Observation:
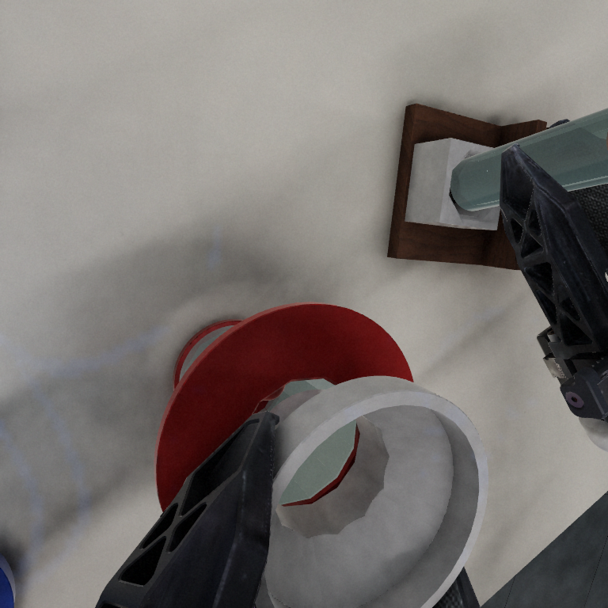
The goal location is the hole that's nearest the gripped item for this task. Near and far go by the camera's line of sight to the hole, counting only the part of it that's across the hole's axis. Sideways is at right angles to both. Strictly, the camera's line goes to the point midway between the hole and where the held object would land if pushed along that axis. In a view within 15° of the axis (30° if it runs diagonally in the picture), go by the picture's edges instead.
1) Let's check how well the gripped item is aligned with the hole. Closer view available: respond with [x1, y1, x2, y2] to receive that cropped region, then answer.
[220, 280, 530, 590]
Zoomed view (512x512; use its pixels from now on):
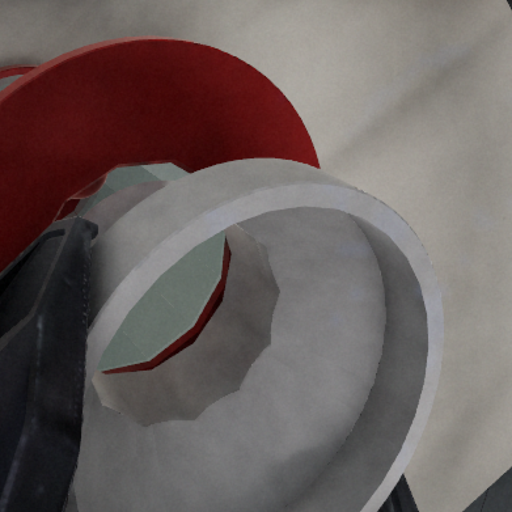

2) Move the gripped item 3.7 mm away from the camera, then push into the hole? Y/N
Yes. It's already straight, so go ahead.

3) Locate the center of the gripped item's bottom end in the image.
(145, 280)

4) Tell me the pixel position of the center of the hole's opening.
(138, 273)

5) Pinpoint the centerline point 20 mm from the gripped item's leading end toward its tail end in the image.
(200, 337)

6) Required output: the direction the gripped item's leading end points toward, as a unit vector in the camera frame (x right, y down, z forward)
[-0.43, -0.17, 0.89]

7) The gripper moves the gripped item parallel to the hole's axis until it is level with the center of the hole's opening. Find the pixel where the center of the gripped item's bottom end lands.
(126, 263)

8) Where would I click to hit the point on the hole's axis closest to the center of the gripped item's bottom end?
(157, 291)

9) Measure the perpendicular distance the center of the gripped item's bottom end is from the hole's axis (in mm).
3.7
